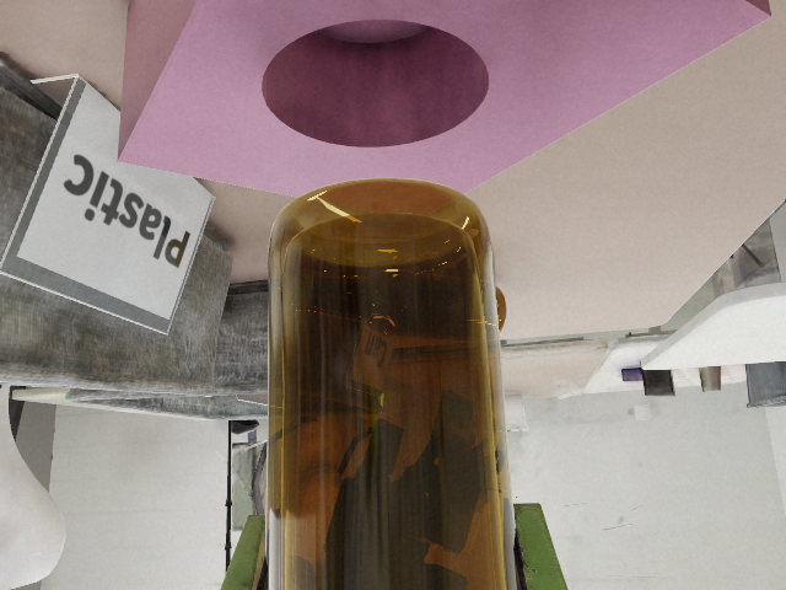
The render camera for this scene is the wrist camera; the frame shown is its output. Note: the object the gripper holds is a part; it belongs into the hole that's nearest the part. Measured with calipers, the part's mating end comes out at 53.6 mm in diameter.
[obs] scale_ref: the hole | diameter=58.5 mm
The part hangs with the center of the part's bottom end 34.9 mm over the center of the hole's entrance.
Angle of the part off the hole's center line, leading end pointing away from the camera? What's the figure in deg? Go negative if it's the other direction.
0

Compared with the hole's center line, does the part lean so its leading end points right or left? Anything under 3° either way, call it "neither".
neither

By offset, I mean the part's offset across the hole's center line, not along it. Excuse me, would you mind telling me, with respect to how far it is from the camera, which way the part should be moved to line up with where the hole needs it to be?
Farther from the camera

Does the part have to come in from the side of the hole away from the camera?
No
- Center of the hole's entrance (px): (376, 94)
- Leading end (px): (379, 216)
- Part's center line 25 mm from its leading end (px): (383, 316)
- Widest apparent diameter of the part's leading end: 198 px
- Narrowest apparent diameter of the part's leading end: 77 px
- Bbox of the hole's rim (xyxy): [262, 19, 488, 147]
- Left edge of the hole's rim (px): (263, 98)
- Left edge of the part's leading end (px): (279, 219)
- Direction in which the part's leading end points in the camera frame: [-0.04, -0.96, 0.26]
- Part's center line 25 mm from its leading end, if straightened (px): (383, 316)
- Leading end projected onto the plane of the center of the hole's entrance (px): (374, 88)
